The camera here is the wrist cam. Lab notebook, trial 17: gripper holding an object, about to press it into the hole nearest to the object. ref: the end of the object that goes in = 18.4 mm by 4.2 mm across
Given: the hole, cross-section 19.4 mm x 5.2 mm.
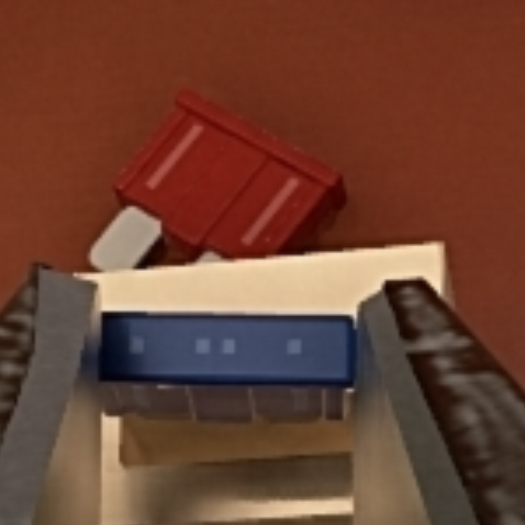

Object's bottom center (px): (229, 417)
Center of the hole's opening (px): (238, 429)
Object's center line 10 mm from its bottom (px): (222, 383)
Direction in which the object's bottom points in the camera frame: [0.08, 0.31, 0.95]
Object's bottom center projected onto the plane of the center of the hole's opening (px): (234, 429)

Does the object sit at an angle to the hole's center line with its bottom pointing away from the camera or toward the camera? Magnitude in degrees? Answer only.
Away, 12.5 deg

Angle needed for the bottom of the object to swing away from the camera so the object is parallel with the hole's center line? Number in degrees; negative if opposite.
-12.5

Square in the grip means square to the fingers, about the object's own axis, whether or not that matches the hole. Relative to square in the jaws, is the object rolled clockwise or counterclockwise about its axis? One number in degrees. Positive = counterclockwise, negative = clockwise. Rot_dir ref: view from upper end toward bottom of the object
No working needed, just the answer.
-1.2

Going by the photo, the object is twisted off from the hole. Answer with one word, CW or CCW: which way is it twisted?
CW

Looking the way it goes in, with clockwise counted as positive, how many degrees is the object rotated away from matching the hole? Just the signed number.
+2.8

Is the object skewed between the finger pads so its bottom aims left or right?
Right
